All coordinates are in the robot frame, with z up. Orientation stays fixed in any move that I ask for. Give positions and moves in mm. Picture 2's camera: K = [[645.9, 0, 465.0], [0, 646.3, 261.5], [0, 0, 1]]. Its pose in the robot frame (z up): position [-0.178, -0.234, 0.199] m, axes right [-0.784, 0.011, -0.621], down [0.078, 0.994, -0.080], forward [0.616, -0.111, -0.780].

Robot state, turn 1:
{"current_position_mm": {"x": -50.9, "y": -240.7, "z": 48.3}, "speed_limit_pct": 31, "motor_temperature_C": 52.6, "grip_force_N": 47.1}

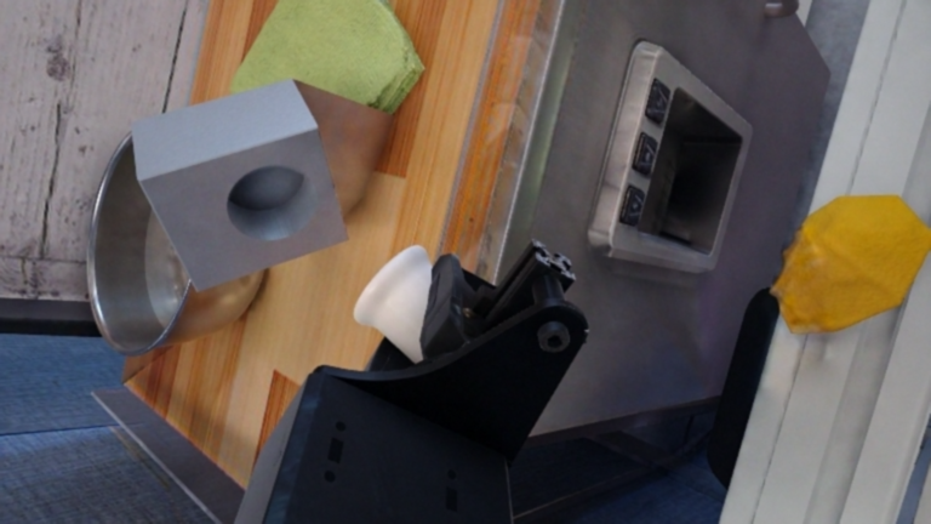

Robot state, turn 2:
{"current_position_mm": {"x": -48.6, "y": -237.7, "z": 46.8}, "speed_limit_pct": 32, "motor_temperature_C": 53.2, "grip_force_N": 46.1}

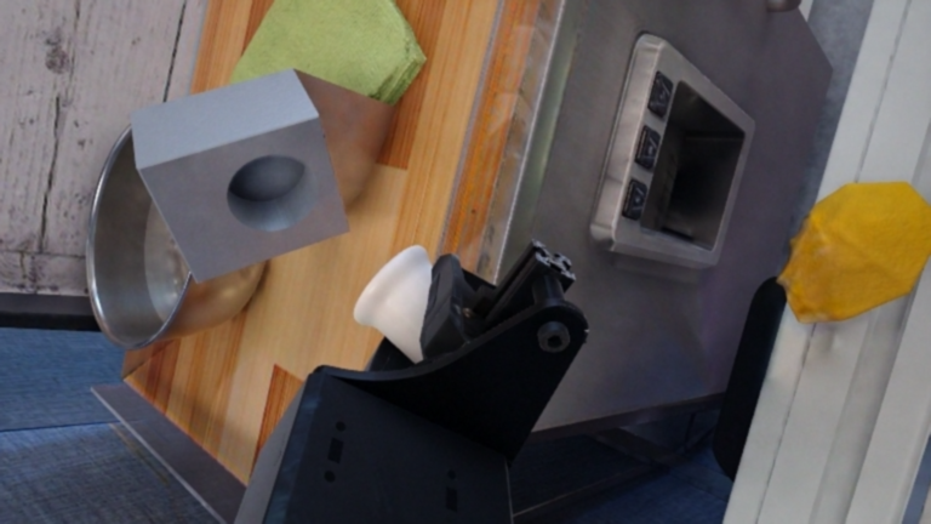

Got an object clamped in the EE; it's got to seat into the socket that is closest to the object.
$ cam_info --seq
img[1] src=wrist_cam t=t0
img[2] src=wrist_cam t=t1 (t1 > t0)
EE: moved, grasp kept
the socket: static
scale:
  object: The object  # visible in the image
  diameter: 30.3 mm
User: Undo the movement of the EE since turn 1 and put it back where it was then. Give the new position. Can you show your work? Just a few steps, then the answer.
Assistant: Now at {"x": -48.6, "y": -237.7, "z": 46.8}
Move by {"x": -2.3, "y": -3.0, "z": 1.5}
x: -48.6 - 2.3 = -50.9
y: -237.7 - 3.0 = -240.7
z: 46.8 + 1.5 = 48.3
=> {"x": -50.9, "y": -240.7, "z": 48.3}
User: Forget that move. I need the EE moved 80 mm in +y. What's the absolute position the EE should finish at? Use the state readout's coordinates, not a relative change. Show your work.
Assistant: Now at {"x": -48.6, "y": -237.7, "z": 46.8}
Move by {"x": 0.0, "y": 80.0, "z": 0.0}
x: -48.6 + 0.0 = -48.6
y: -237.7 + 80.0 = -157.7
z: 46.8 + 0.0 = 46.8
=> {"x": -48.6, "y": -157.7, "z": 46.8}
